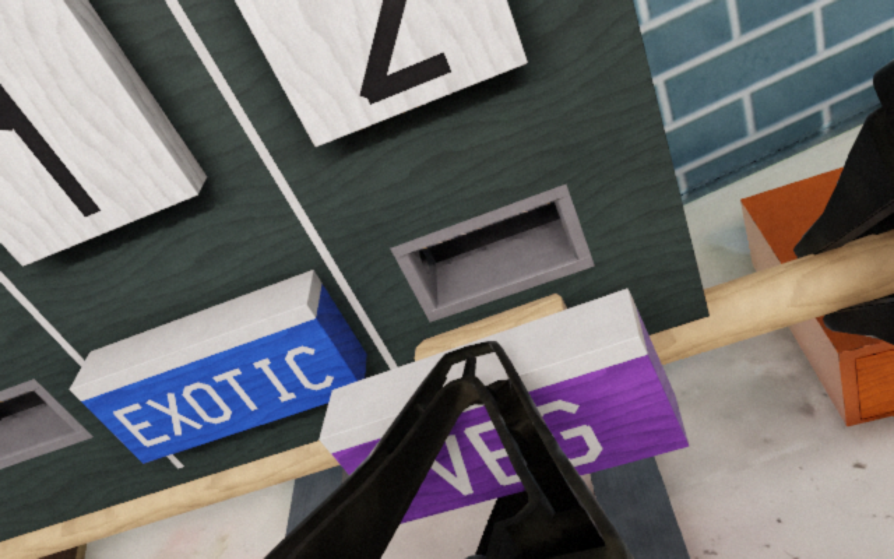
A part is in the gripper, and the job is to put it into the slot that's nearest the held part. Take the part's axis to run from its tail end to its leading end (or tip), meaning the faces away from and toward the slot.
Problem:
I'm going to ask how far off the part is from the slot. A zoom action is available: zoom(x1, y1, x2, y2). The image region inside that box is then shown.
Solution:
zoom(330, 140, 690, 500)
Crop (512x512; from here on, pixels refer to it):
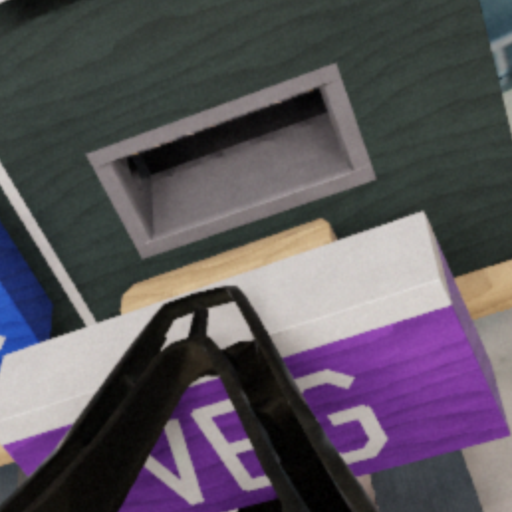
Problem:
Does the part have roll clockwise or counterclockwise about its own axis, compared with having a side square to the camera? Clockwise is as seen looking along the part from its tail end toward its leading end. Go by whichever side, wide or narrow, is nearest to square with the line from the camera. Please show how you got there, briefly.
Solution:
Across its leading end, its midline runs from [150, 313] to [341, 247]
Square to the camera, that would run from [138, 280] to [348, 281]
So it's rolled about 24° counterclockwise
So: Counterclockwise
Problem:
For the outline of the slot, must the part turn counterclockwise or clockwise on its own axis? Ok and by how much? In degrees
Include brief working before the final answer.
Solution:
Across its leading end, its midline runs from [150, 313] to [341, 247]
Matched to the slot, that would run from [146, 306] to [344, 254]
So it's rolled about 5° counterclockwise
So: Clockwise, 5°
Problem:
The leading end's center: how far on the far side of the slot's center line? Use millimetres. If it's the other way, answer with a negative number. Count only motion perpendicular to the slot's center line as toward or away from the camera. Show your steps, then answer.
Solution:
Leading end at [242, 281], slot at [232, 167]
Gap along the axis ≈ 21.7 mm
Pushed straight in, it lands at [231, 211]
Its miss has a component of 43.9 px away from the camera
Scale that way ≈ 4.14 px/mm
Offset = 43.9 / 4.14 = 10.6 mm
So: 10.6
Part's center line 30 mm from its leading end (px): [242, 402]
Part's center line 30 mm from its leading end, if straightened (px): [261, 402]
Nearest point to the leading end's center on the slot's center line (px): [243, 234]
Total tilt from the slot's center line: 6°
